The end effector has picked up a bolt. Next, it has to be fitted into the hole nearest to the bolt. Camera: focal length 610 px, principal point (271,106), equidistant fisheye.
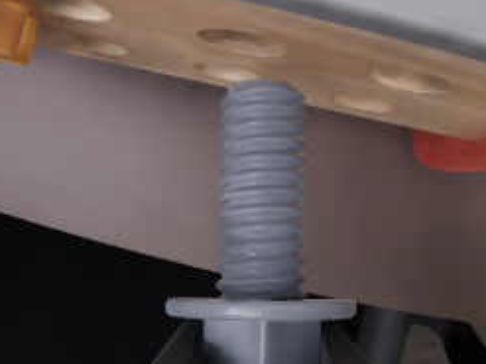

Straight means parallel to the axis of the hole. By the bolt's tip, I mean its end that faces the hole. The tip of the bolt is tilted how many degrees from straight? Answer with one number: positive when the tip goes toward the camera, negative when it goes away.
-10°
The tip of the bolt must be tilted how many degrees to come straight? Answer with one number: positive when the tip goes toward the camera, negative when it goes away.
+10°
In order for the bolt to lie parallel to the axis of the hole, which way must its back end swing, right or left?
left
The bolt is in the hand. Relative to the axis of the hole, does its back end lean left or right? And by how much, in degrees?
right, 10°
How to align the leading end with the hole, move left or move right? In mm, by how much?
left, 6.2 mm
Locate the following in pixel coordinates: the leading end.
(265,90)
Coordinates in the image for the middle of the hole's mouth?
(242,43)
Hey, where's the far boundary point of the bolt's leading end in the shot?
(263,102)
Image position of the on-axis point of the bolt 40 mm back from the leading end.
(263,308)
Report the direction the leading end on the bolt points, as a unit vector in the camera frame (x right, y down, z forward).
[0.01, -0.95, 0.30]
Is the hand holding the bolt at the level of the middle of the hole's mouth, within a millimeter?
no
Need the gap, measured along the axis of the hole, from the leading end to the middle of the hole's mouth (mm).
8.5 mm
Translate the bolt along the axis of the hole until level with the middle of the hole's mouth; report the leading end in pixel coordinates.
(274,47)
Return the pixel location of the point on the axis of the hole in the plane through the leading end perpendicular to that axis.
(233,85)
